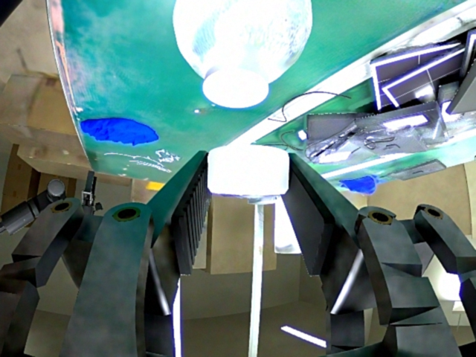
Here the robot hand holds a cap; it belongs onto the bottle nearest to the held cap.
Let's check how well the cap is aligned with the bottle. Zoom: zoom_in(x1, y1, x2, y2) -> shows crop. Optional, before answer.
zoom_in(140, 50, 320, 230)
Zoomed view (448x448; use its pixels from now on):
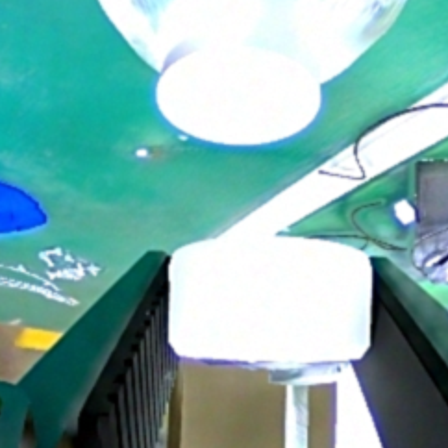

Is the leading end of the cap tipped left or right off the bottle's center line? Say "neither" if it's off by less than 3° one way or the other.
neither

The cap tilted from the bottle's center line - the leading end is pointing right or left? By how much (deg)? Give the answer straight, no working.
Left, 0.3°

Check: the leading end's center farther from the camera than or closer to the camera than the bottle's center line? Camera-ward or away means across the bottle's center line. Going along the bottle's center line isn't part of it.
Farther

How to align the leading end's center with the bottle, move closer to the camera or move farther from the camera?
Closer

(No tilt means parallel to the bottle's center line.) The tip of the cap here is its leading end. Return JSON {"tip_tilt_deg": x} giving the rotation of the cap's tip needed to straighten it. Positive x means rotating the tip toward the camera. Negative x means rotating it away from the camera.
{"tip_tilt_deg": -8.4}

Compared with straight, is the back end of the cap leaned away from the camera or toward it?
Away from the camera

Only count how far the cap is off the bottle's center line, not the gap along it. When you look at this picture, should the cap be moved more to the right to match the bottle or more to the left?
left

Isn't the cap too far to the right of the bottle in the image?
Yes

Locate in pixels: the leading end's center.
[270, 261]

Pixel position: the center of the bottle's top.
[238, 100]

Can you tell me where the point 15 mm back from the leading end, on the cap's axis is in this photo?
[268, 345]

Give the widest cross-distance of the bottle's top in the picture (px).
162 px

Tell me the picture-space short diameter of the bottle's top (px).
96 px

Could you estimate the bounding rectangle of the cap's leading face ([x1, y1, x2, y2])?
[170, 235, 371, 279]

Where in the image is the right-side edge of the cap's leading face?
[369, 264]

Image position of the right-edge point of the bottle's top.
[320, 104]

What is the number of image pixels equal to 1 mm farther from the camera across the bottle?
3.2

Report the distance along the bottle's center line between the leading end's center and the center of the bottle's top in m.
0.0283 m

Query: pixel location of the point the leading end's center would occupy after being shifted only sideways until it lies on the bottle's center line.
[231, 240]

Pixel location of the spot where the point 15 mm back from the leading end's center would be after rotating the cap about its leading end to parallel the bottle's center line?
[269, 343]

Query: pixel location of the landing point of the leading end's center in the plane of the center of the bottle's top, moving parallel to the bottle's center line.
[272, 129]
